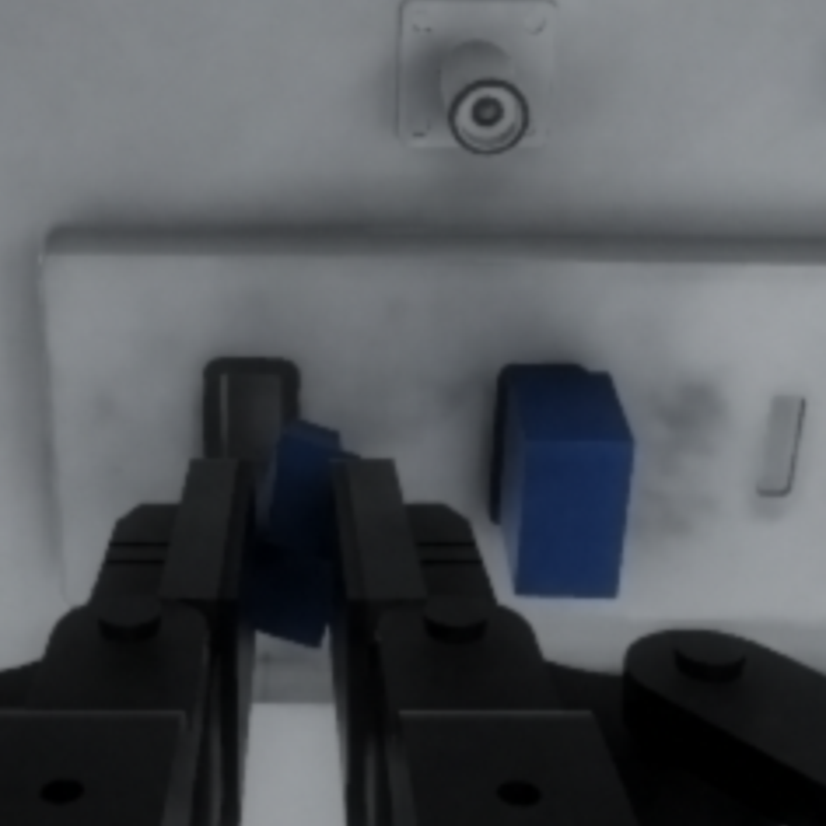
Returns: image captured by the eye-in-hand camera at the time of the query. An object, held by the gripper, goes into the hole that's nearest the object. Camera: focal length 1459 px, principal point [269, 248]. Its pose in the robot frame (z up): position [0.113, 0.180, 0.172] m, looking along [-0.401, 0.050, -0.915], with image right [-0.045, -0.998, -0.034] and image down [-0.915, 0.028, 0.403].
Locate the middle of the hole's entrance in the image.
[251, 442]
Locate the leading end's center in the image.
[291, 491]
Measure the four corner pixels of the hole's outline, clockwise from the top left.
[220, 373], [282, 374], [281, 509], [222, 508]
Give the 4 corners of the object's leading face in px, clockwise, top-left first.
[288, 415], [340, 431], [294, 565], [243, 550]
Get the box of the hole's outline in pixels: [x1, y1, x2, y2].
[220, 373, 282, 509]
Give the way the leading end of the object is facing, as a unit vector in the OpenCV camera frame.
[0.01, -0.23, 0.97]
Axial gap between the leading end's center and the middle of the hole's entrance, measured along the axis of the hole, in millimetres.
7.4 mm
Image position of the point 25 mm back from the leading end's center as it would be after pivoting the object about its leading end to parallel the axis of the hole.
[286, 626]
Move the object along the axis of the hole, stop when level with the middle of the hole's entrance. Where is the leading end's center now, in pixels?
[292, 458]
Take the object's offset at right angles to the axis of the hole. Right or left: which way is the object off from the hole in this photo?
It's off to the right.
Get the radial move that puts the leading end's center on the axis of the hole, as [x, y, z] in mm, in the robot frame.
[2.3, 5.0, 0.0]
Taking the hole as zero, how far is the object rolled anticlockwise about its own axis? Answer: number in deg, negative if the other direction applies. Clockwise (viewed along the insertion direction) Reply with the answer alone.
-17
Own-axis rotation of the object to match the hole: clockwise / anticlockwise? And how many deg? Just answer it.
anticlockwise, 17 degrees
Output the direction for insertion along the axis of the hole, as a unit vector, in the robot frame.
[0.00, 0.00, -1.00]
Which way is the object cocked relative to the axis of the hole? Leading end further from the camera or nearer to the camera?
further
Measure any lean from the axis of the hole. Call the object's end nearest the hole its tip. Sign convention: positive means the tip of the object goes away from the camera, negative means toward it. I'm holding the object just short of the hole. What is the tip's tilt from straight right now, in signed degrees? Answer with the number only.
10
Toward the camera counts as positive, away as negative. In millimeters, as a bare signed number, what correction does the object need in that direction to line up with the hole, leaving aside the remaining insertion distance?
1.8
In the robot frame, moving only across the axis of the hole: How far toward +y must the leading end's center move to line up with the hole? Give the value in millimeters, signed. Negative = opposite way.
5.0
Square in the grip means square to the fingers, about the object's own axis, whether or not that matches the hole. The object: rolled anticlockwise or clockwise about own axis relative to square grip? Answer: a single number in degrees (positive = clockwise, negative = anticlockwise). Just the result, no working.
18
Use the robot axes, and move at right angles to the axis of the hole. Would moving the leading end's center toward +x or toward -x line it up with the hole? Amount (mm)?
+x, 2.3 mm
